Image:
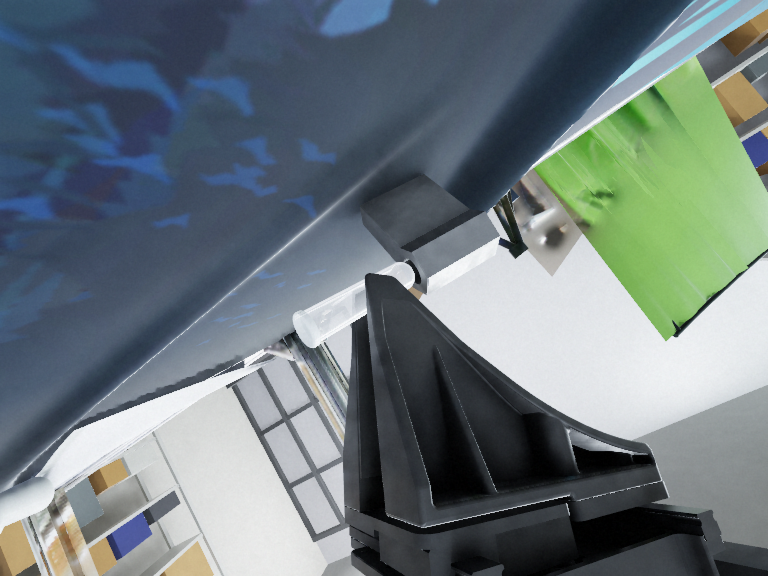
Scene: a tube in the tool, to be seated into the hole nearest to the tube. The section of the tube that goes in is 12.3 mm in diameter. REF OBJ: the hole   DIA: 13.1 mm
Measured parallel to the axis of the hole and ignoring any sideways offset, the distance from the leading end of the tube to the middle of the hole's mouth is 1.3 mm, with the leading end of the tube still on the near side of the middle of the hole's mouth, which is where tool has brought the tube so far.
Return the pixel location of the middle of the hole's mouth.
[412, 271]
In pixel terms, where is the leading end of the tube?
[409, 271]
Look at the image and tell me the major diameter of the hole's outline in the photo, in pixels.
30
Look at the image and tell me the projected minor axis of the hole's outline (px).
10
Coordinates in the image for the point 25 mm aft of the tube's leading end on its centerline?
[366, 295]
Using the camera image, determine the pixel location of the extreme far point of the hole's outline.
[407, 273]
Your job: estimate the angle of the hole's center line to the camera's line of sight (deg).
70
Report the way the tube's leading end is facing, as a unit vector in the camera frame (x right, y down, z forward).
[0.72, -0.41, 0.56]
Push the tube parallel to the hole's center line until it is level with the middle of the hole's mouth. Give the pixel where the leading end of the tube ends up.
[411, 270]
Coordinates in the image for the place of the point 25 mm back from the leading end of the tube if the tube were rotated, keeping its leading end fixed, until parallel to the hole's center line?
[360, 299]
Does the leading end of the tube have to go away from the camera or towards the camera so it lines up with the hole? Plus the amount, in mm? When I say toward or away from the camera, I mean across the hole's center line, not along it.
0.2 mm away
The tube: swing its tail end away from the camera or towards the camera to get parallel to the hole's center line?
Away
